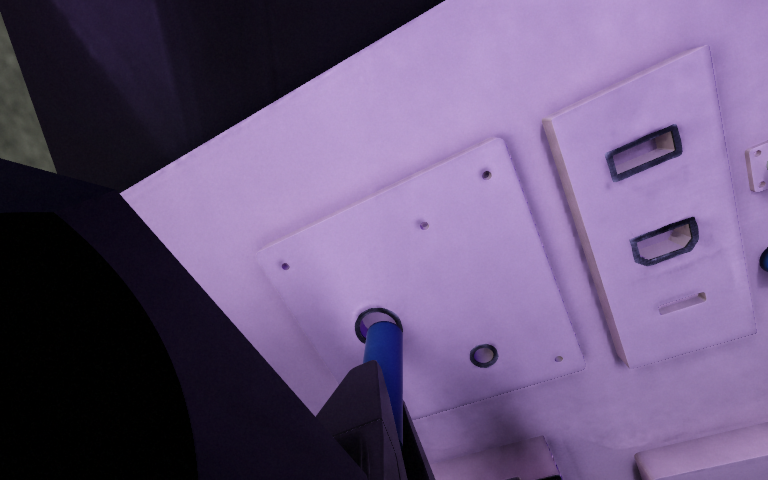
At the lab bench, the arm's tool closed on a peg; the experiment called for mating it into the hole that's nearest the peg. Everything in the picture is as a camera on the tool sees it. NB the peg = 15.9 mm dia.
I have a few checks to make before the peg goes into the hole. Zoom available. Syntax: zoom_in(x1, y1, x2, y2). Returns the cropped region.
zoom_in(340, 280, 450, 390)
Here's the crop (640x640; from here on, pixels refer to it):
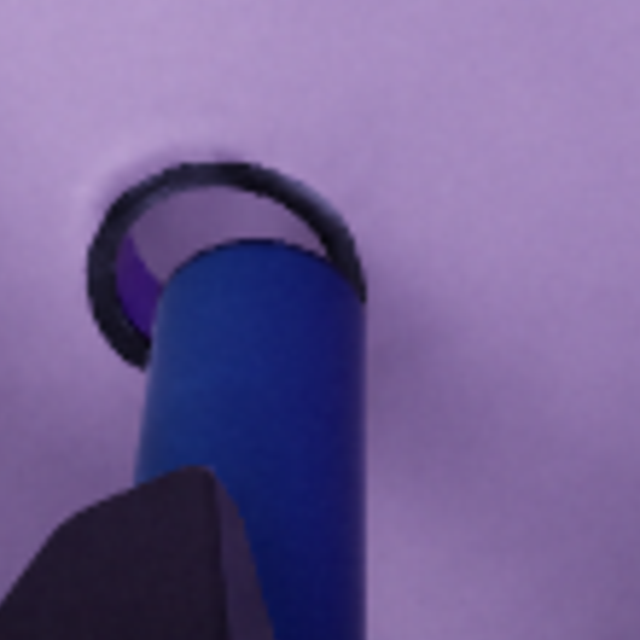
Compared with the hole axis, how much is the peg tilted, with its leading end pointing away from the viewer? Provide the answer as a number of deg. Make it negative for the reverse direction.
-6
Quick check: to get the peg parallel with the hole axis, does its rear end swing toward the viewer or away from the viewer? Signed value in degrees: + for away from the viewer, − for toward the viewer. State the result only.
-6
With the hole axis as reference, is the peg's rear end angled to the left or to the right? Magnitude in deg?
2° right
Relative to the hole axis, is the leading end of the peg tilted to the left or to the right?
Left
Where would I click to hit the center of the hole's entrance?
(223, 283)
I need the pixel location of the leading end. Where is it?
(261, 316)
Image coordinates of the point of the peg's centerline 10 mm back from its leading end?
(254, 415)
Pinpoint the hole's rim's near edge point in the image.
(236, 188)
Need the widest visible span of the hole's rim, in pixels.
219
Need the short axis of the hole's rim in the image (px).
185
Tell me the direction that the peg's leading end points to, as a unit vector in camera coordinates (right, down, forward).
[0.05, -0.44, 0.90]
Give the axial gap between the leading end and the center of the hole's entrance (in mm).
3.5
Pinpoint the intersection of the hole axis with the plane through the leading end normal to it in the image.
(218, 310)
